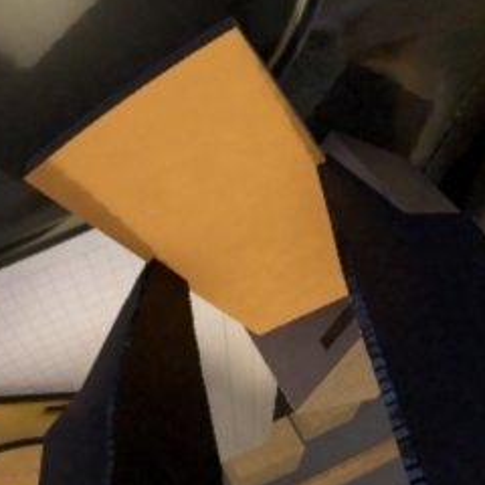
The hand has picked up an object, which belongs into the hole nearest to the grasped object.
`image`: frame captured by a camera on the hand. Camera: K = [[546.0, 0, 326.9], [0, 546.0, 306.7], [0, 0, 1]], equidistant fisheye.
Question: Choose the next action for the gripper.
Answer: Tilt the object's tail end 22.1° toward the bottom of the picture and 16.6° to the far side, pivoting on its leading end. Twist it 13.0° counterclockwise, as seen from its tail end. Move the object 5.9 mm to the far side. Then push it straight in.
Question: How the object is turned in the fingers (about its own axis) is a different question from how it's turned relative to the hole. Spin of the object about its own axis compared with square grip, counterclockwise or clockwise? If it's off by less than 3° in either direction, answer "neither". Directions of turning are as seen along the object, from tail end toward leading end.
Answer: neither
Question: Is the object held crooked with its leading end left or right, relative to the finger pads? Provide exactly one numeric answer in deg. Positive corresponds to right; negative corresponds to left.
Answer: -0.1
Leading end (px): (325, 300)
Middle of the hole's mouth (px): (359, 301)
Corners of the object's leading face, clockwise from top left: (258, 325), (390, 260), (396, 272), (262, 337)
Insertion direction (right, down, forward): [0.66, 0.00, 0.75]
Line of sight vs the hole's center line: 38.1°
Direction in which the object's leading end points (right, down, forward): [0.38, 0.37, 0.85]
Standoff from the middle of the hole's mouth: 18.5 mm
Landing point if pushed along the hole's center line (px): (379, 301)
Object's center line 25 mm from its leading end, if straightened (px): (225, 298)
